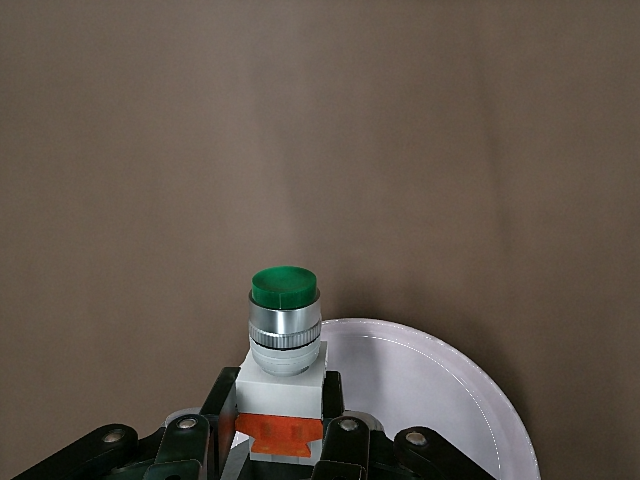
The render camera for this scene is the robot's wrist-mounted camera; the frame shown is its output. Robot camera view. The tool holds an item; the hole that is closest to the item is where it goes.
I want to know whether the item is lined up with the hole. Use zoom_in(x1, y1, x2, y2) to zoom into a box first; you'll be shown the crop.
zoom_in(90, 130, 440, 480)
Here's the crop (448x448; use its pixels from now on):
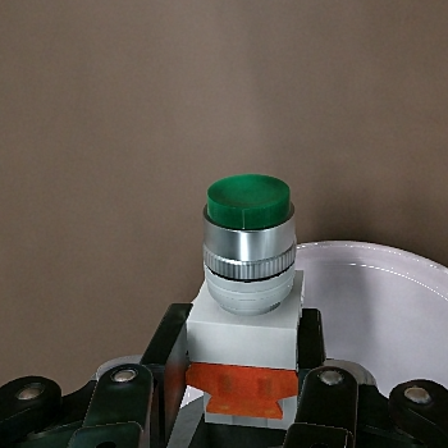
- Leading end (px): [252, 413]
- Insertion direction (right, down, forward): [0.17, 0.99, 0.00]
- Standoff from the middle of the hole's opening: 11.0 mm
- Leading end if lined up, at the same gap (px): [236, 396]
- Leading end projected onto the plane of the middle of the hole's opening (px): [258, 445]

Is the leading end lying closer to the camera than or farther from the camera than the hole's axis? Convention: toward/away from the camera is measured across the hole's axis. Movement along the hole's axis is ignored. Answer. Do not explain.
Closer

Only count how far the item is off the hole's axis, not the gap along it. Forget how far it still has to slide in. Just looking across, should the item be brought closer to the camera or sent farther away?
farther away

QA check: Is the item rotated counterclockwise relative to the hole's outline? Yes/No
No

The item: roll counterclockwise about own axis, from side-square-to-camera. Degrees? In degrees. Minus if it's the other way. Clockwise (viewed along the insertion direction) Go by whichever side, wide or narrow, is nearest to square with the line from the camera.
-11

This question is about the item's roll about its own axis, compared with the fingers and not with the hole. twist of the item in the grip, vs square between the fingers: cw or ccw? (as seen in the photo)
cw

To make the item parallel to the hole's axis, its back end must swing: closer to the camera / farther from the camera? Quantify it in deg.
Farther, 21°

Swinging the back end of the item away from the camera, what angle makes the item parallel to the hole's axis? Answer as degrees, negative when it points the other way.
21

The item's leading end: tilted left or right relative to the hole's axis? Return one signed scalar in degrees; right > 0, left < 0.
-6

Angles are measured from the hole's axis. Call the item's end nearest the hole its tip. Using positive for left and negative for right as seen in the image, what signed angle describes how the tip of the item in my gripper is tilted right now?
6°

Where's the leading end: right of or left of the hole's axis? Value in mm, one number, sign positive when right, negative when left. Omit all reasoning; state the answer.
4.5

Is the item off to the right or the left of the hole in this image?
The right
